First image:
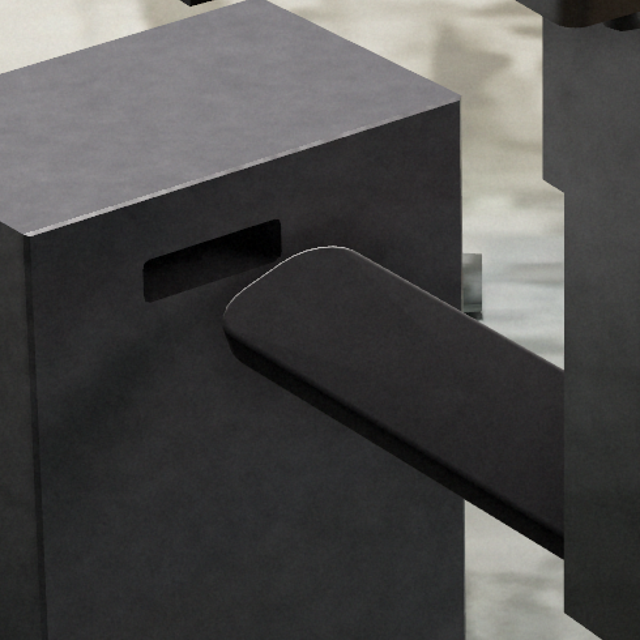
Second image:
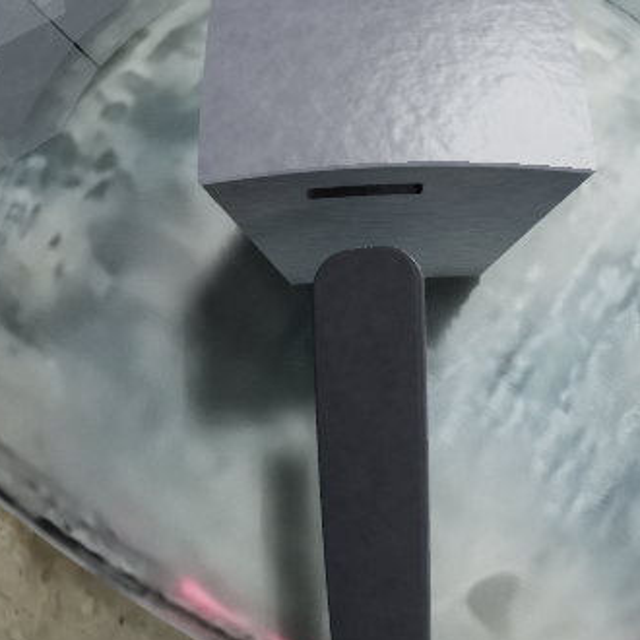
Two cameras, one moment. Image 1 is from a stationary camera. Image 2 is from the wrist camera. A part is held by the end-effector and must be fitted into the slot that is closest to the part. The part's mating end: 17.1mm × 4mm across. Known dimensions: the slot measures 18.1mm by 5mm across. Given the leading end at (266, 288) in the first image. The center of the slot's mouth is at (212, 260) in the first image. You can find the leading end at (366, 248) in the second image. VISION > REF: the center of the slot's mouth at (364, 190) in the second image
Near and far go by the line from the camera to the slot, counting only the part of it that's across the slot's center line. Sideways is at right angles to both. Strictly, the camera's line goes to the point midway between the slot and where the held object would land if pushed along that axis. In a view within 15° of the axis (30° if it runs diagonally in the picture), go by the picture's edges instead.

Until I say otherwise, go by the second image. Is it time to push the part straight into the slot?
No. Turn the part 19 degrees clockwise, as seen from its tail end. Then slide it straight in.

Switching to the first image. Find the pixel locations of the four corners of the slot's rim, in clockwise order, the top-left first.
(142, 261), (280, 217), (281, 259), (144, 304)

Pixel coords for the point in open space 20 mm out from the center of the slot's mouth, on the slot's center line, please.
(325, 323)

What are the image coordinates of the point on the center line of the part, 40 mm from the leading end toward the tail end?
(494, 424)

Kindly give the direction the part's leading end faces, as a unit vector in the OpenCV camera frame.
[-0.52, -0.35, 0.78]

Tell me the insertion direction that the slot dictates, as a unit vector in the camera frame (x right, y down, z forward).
[-0.54, -0.34, 0.77]

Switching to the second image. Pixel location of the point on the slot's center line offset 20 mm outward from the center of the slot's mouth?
(370, 315)

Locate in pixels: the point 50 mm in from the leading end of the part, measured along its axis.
(376, 569)

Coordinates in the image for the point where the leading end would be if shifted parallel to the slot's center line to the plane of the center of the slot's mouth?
(364, 189)

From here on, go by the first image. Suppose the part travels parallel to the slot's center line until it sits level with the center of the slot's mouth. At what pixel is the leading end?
(212, 258)
